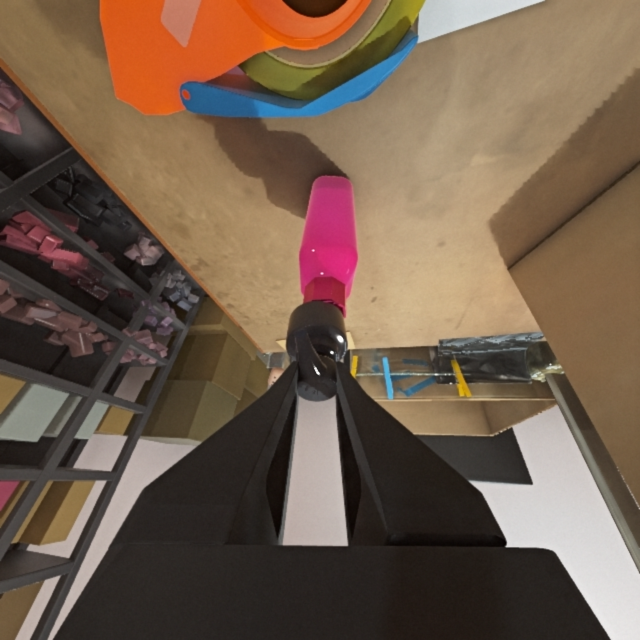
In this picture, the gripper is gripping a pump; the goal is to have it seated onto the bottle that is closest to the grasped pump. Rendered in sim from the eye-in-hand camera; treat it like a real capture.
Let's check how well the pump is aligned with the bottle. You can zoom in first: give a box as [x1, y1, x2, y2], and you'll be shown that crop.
[260, 250, 450, 440]
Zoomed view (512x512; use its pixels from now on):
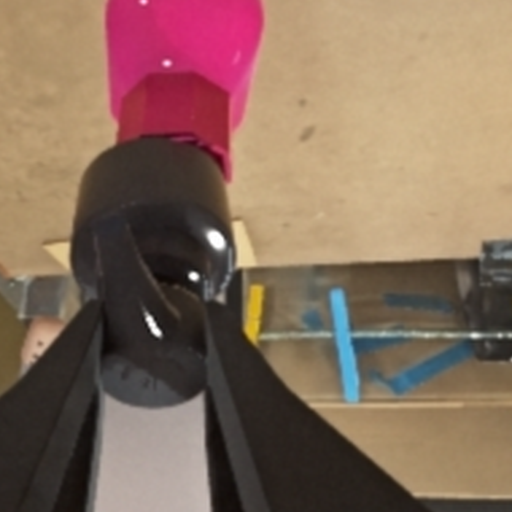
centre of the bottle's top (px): [174, 169]
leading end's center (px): [152, 200]
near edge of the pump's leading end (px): [155, 136]
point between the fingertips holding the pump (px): [154, 325]
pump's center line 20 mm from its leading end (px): [153, 259]
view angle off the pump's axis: 38 degrees
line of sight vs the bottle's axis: 54 degrees
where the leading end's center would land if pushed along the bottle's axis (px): [155, 168]
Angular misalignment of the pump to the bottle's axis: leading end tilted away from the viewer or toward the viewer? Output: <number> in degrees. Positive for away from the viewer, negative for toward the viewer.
+19
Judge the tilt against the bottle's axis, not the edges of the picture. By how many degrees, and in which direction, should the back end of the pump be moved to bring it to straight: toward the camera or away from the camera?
19°, away from the camera
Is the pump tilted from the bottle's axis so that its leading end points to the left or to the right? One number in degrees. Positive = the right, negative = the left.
-4
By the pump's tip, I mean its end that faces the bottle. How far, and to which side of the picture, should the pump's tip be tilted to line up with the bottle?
4° to the right
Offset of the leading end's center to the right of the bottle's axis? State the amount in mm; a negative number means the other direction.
-5
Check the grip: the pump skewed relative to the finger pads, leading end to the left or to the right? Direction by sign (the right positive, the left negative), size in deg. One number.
-1
